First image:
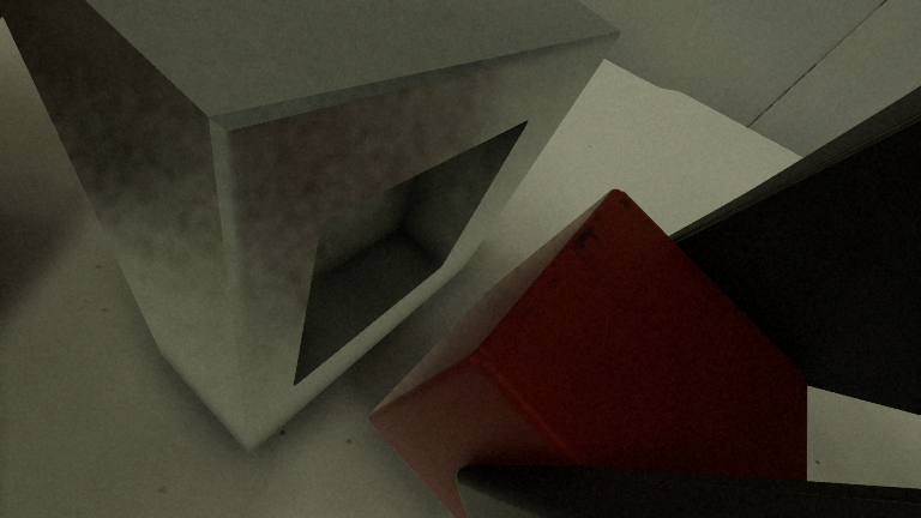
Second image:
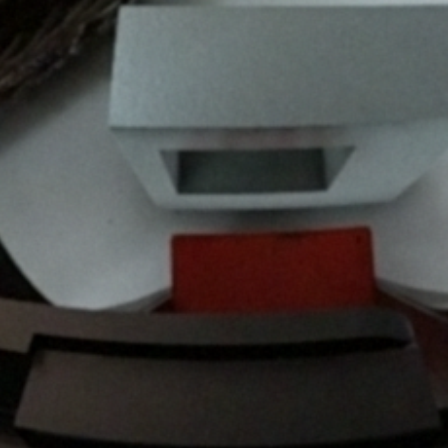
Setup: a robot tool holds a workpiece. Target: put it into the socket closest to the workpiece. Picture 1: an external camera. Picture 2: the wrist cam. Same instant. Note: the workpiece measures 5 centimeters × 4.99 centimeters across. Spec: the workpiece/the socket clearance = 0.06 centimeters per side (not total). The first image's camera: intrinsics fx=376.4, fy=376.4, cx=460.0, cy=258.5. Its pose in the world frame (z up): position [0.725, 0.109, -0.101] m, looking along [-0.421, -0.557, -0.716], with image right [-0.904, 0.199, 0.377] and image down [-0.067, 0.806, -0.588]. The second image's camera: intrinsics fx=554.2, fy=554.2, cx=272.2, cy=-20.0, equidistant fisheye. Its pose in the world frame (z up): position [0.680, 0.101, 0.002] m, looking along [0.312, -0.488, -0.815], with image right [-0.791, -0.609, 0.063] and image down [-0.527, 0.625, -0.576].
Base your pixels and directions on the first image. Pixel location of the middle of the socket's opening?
(410, 254)
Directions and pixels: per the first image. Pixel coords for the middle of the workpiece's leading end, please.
(485, 306)
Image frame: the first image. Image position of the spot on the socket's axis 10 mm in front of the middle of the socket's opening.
(446, 288)
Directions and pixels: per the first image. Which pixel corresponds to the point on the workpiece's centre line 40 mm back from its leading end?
(625, 455)
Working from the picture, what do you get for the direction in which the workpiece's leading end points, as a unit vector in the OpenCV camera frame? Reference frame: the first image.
[-0.68, -0.73, 0.05]
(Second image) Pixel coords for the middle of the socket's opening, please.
(255, 175)
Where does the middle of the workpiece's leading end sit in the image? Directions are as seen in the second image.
(270, 234)
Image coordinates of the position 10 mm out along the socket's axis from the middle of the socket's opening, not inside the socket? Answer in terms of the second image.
(256, 207)
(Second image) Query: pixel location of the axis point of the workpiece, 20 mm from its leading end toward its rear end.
(274, 301)
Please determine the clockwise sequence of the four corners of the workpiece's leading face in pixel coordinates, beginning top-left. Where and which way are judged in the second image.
(169, 233), (372, 224), (346, 230), (195, 237)
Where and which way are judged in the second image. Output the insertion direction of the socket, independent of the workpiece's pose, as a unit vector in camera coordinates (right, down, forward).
[-0.05, -0.82, 0.57]
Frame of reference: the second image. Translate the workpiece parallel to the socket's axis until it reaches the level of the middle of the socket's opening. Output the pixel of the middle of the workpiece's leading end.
(268, 175)
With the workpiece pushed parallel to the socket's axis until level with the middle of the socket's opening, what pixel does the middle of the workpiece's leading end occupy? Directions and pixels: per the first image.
(421, 247)
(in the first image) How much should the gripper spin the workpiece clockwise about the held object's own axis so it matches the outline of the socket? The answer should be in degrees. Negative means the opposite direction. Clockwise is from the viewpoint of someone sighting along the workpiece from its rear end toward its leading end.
4
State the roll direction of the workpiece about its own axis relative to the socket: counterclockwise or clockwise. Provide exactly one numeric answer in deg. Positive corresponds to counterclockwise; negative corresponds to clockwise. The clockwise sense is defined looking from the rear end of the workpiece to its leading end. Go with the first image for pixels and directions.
4
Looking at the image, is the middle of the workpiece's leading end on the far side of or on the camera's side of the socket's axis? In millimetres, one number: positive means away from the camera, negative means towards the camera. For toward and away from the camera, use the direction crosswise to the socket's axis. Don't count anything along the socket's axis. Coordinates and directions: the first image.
2.9
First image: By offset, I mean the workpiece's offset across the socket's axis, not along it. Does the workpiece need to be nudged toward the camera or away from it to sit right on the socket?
Toward it
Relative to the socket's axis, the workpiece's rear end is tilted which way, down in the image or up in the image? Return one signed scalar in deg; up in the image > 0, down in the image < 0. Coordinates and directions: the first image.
-5
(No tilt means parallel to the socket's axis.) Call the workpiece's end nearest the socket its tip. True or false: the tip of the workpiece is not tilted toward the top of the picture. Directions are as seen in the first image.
False
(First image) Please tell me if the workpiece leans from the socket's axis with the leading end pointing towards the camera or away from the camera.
towards
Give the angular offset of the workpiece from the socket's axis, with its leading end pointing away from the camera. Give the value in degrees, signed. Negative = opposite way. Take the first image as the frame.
-6
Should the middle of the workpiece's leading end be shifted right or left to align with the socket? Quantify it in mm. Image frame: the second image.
left, 3.9 mm
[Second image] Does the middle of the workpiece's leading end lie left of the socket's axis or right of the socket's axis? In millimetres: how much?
right, 3.9 mm
